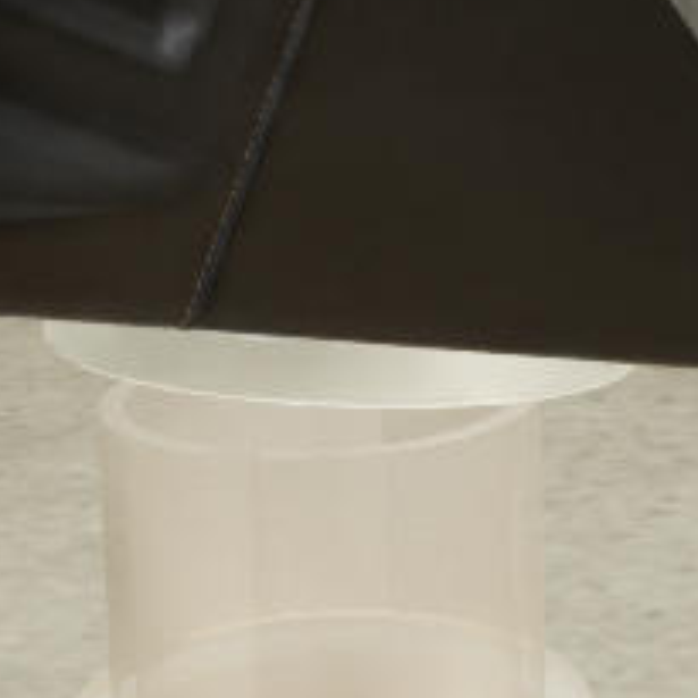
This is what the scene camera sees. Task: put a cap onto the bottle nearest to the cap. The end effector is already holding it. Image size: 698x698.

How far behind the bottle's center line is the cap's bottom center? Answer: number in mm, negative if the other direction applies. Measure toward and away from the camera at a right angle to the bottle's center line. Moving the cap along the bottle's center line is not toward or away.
-3
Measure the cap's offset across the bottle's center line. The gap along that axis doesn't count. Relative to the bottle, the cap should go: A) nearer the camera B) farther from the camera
B
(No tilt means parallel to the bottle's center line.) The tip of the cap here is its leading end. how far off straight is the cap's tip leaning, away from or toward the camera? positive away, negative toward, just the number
-3°
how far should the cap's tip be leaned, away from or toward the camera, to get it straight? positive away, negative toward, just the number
+3°
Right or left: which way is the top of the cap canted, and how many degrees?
Right, 5 degrees
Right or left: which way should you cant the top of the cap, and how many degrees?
Left, 5 degrees
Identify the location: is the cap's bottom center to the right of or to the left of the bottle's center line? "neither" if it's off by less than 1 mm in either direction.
Right
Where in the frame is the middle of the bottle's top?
(319, 392)
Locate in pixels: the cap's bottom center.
(344, 345)
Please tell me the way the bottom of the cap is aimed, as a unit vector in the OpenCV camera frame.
[-0.05, 1.00, 0.07]
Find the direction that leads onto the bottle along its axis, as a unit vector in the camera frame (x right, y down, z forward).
[0.03, 0.99, 0.13]
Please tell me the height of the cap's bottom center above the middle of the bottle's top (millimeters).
4
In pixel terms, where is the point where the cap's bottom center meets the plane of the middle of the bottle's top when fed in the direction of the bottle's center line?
(346, 408)
